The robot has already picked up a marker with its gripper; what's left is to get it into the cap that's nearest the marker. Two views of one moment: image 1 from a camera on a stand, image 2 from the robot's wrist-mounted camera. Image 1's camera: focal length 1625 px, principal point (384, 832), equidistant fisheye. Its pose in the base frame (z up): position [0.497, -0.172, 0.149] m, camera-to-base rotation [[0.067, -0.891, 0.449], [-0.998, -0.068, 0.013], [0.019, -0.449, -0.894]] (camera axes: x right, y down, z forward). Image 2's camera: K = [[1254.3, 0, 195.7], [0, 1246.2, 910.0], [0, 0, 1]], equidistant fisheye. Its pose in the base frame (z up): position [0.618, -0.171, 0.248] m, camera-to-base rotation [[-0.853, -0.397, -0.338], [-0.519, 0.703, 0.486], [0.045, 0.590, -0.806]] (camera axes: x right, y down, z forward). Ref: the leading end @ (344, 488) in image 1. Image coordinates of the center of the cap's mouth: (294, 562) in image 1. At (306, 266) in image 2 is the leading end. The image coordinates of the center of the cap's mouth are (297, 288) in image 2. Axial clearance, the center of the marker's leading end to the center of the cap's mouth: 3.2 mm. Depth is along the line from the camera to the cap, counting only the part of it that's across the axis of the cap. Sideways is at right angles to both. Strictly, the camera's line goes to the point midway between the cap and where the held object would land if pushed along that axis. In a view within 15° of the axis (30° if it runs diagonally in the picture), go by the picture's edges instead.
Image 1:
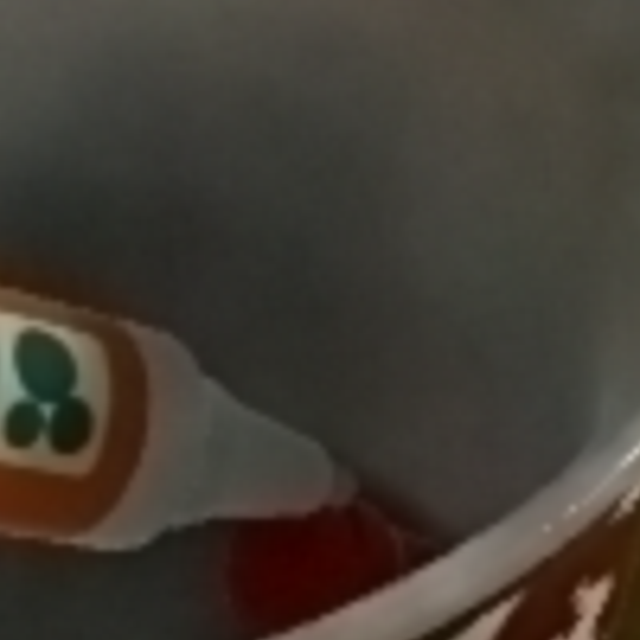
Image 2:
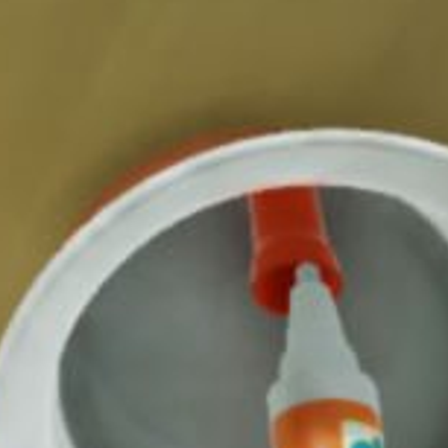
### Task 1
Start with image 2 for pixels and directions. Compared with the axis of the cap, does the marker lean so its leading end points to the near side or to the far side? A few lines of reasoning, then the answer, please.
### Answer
If it were straight, the marker would be seen about 48° from end-on
It's seen about 54° from end-on
Its back end leans 54 - 48 = 6° to the far side, so its leading end points to the near side
=> near side
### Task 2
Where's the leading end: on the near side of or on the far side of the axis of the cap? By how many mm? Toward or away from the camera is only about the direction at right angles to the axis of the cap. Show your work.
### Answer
Image 2: leading end at (306, 266), cap at (297, 288)
Image 1: leading end at (344, 488), cap at (294, 562)
Let g be the gap along the axis, d the offset away from image 2's camera, and s the offset to the right in image 2
s ≈ 2.1 mm
In image 2 it looks -3.4 mm out along the axis: 0.75 g + 0.66 d = -3.4
In image 1 it looks -7.3 mm across the axis (down is positive): 0.93 d + 0.38 s = -7.3
Solving: g = 3.1 mm, d = -8.7 mm
=> 8.7 mm to the near side
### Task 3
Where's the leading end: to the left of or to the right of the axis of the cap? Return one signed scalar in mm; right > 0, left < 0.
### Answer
2.1
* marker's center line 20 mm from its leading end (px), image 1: (175, 449)
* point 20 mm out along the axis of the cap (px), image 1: (144, 514)
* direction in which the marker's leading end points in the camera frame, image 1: [0.62, -0.01, 0.78]
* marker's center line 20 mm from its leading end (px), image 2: (319, 368)
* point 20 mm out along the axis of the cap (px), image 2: (310, 378)
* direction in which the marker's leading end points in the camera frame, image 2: [-0.06, -0.99, 0.12]
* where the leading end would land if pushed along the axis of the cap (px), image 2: (304, 253)
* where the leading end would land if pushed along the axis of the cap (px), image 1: (365, 496)
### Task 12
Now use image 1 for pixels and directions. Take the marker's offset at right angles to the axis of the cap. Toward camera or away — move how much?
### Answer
4.9 mm away from the camera.
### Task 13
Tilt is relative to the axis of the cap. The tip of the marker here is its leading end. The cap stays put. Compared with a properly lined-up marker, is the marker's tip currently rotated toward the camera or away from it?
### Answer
The tip is rotated 4° toward the camera.
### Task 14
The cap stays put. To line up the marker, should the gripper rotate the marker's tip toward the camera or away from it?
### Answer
Rotate the tip 4° away from the camera.
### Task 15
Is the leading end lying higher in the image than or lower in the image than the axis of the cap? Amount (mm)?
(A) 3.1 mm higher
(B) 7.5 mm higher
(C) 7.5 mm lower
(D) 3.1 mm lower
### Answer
B
